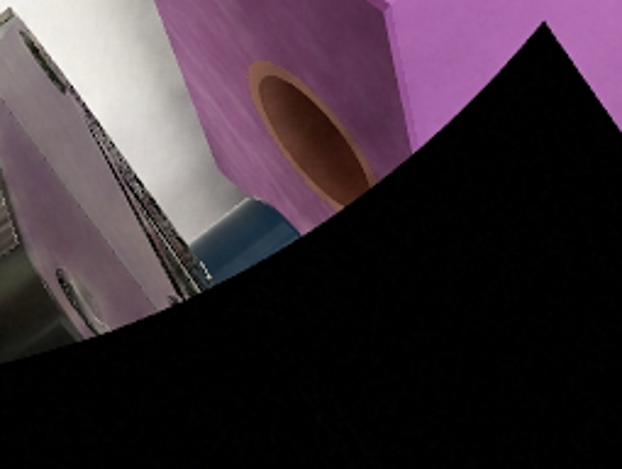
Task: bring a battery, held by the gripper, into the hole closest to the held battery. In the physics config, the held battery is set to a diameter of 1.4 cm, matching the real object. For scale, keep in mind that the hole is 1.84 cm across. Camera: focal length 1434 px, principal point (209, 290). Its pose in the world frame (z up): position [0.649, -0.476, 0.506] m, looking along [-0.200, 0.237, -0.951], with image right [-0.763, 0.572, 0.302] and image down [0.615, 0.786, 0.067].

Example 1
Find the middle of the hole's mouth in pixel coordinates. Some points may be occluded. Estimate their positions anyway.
(314, 145)
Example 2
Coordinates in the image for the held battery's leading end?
(290, 245)
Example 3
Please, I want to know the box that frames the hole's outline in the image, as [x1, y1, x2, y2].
[259, 75, 372, 212]
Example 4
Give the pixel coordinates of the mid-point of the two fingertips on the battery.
(152, 347)
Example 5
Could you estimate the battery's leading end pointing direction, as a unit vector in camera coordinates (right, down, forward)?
[0.77, -0.60, 0.20]
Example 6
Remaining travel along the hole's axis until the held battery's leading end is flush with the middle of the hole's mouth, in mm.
8.8 mm
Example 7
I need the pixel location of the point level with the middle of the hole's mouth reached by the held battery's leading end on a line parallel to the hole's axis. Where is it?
(351, 196)
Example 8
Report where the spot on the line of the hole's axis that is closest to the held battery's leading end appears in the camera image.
(253, 193)
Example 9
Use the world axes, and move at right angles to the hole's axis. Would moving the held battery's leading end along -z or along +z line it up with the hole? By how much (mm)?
-z, 0.4 mm
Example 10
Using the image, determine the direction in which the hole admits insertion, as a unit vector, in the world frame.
[-1.00, 0.00, 0.00]
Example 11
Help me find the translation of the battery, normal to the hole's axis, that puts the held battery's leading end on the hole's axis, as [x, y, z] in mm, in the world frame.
[0.0, -7.0, -0.4]
